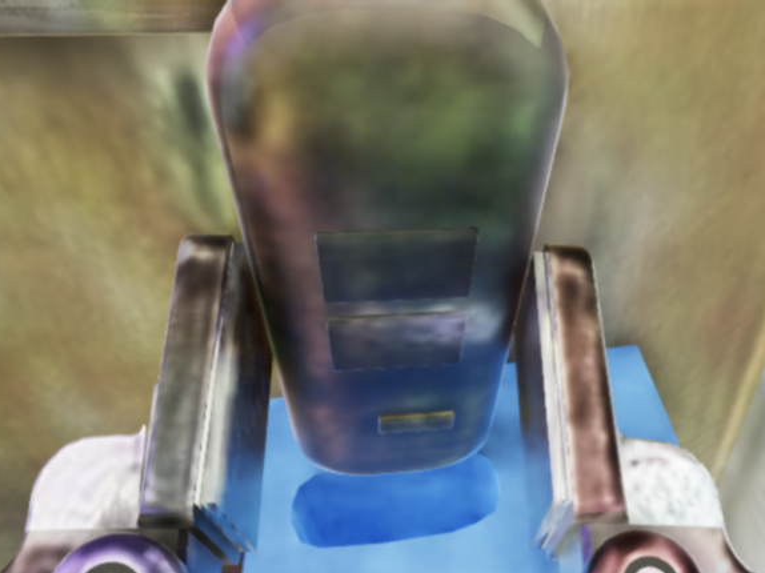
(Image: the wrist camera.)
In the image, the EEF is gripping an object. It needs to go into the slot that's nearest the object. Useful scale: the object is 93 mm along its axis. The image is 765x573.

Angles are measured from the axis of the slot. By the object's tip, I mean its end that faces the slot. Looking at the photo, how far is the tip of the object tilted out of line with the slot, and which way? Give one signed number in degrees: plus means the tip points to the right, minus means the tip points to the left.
-6°
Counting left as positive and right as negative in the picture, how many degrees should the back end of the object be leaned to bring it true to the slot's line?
6°
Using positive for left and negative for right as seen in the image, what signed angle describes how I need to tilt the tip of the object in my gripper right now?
-6°
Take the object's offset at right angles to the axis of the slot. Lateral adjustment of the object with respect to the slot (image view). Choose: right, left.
Left
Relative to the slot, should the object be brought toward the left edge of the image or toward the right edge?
It should be brought toward the left edge.
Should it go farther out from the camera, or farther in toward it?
Farther in toward the camera, 8.5 mm.
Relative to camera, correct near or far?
Near
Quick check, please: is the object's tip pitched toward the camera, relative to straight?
No
